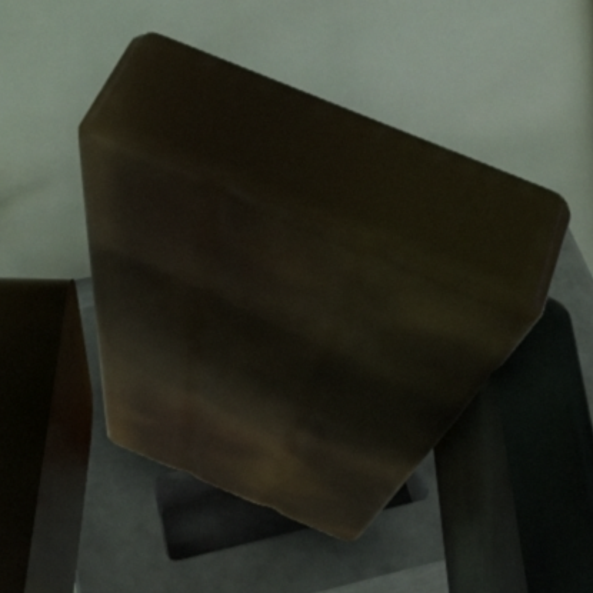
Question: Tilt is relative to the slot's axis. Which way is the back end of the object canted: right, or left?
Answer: It's canted right.
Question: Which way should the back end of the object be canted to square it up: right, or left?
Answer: It should be canted left.
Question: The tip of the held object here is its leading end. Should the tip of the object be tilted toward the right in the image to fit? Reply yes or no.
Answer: yes
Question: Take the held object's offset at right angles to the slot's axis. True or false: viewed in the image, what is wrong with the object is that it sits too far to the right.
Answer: False
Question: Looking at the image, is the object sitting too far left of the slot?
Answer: Yes
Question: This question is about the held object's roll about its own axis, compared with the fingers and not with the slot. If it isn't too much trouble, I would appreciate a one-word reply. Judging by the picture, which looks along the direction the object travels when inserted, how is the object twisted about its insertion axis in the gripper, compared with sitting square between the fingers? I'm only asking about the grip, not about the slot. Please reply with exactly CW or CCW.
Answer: CW
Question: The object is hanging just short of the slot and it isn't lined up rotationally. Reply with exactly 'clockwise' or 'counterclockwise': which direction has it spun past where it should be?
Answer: clockwise
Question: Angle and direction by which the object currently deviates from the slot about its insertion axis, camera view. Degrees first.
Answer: 35.2° clockwise
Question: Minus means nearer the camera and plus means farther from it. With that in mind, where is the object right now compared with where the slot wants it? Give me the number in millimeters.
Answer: +1.4 mm
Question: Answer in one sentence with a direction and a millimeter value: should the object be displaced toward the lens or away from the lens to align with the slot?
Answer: It should be displaced 1.4 mm toward the lens.
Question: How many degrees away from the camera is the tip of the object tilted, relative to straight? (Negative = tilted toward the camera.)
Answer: 5.4°
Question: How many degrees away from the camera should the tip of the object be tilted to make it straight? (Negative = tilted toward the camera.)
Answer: -5.4°
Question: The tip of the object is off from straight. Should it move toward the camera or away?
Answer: toward
